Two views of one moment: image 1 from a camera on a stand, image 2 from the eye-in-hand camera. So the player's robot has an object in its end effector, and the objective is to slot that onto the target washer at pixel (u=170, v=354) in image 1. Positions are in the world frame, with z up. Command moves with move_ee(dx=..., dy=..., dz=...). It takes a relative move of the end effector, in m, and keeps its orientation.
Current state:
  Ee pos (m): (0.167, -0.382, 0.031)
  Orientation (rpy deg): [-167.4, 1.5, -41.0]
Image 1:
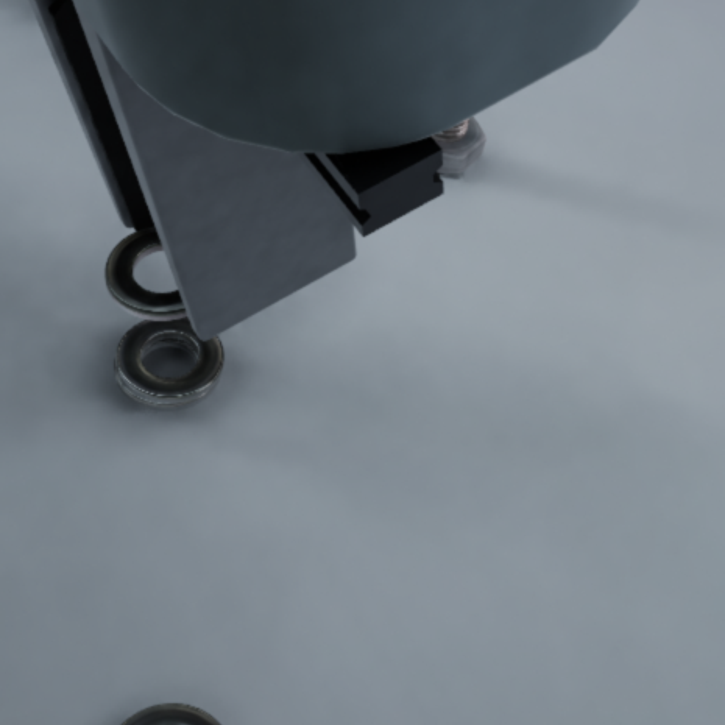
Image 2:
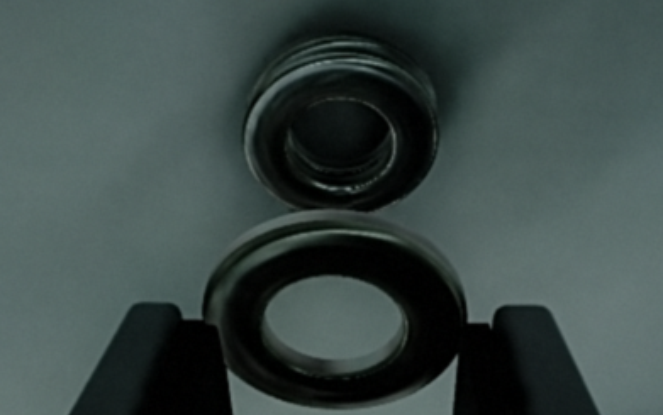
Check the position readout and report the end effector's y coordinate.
-0.382 m
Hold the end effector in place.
move_ee(dx=0.000, dy=0.000, dz=0.000)
